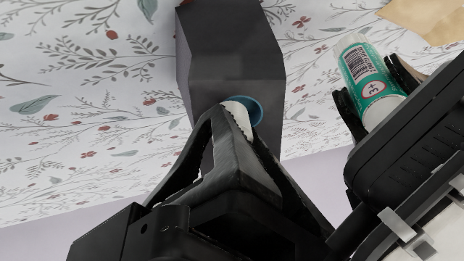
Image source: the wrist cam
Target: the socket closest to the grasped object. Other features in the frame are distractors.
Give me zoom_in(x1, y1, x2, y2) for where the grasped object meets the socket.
zoom_in(170, 50, 270, 150)
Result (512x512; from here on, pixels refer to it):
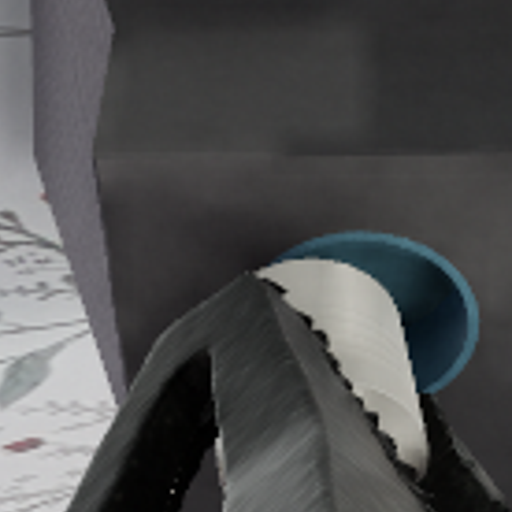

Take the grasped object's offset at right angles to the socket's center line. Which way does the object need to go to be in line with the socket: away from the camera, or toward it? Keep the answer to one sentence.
It needs to go away from the camera.

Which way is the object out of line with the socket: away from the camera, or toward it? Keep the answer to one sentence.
It is out of line toward the camera.

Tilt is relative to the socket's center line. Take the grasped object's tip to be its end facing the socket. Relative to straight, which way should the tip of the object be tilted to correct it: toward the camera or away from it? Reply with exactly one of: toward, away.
toward

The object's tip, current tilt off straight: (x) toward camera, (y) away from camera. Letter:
y

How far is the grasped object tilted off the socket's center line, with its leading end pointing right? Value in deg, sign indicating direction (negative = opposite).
-6

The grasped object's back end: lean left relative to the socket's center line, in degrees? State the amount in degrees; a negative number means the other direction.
-6
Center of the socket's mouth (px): (359, 326)
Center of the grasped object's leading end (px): (305, 339)
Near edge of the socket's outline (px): (362, 240)
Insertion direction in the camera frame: [0.02, -0.68, 0.73]
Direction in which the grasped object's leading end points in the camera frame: [-0.09, -0.61, 0.79]
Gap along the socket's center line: 0.0101 m
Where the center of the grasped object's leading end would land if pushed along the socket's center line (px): (307, 277)
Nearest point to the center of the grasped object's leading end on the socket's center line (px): (359, 389)
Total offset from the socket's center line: 0.0088 m
